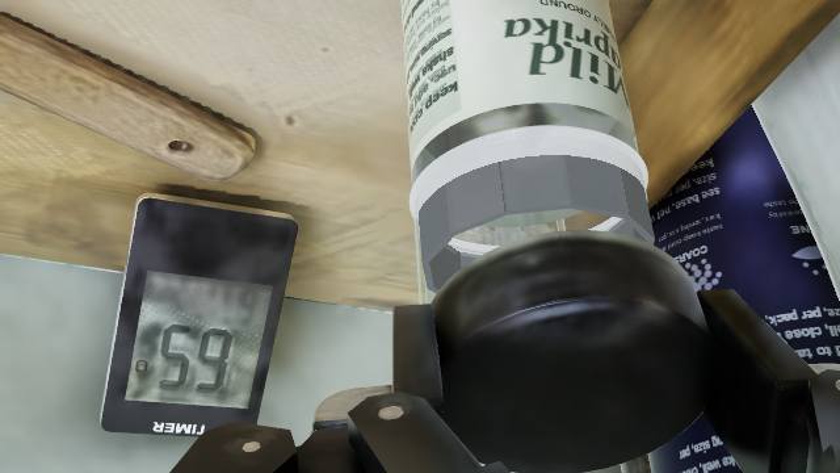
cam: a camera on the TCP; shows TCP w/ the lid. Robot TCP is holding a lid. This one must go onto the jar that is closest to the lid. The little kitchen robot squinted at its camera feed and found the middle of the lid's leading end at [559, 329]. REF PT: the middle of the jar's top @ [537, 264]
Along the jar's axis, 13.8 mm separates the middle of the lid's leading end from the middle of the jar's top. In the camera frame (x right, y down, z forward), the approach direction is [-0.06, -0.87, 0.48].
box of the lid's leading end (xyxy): [422, 228, 696, 410]
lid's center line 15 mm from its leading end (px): [573, 393]
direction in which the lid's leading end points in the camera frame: [-0.05, -0.68, 0.73]
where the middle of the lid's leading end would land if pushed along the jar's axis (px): [549, 263]
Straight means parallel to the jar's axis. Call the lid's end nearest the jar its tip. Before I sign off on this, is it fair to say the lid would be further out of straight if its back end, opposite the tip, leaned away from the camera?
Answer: No
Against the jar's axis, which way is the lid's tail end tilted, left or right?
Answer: right
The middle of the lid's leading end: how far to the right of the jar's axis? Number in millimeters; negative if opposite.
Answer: 2.4
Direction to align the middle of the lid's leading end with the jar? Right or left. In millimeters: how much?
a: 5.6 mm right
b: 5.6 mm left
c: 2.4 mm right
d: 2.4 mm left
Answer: d
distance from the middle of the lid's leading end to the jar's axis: 2.4 mm
